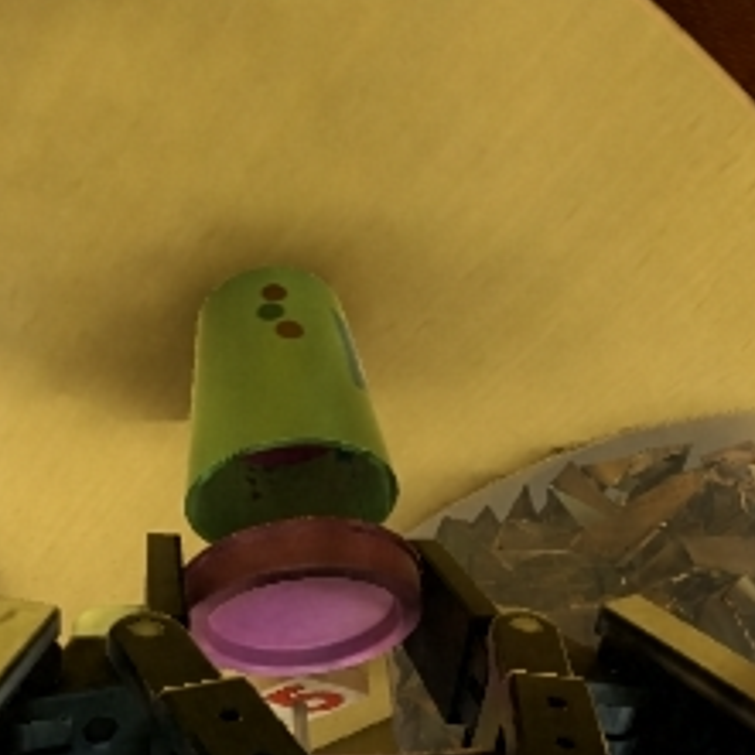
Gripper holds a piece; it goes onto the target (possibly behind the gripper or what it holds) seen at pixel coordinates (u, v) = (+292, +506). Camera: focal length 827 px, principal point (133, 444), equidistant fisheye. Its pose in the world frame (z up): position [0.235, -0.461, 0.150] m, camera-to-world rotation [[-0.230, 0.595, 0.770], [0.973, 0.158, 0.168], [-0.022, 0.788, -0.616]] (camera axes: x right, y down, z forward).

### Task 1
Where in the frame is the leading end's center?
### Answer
(298, 586)
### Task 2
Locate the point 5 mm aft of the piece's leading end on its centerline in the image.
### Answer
(301, 608)
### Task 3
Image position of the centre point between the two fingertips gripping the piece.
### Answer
(290, 577)
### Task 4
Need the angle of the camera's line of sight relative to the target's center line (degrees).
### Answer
57°
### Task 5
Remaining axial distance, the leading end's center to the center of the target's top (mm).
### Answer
17.5 mm
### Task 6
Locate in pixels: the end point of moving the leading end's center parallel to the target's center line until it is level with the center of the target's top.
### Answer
(291, 511)
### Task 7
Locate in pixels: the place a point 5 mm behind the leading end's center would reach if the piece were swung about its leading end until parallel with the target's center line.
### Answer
(301, 608)
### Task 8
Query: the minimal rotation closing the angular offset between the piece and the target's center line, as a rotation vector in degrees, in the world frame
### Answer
[0, 1, 0]
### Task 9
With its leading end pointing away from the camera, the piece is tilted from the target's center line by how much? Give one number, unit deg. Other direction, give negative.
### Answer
1
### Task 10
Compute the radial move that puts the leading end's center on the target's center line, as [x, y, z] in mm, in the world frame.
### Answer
[-2.0, -0.7, 0.0]
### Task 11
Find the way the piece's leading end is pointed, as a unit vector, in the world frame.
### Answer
[0.02, 0.00, -1.00]
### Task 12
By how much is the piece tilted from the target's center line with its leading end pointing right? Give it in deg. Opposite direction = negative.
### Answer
-1
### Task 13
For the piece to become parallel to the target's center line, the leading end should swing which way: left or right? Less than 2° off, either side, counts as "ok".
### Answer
ok
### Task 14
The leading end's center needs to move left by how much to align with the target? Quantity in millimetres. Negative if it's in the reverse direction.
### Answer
-0.2
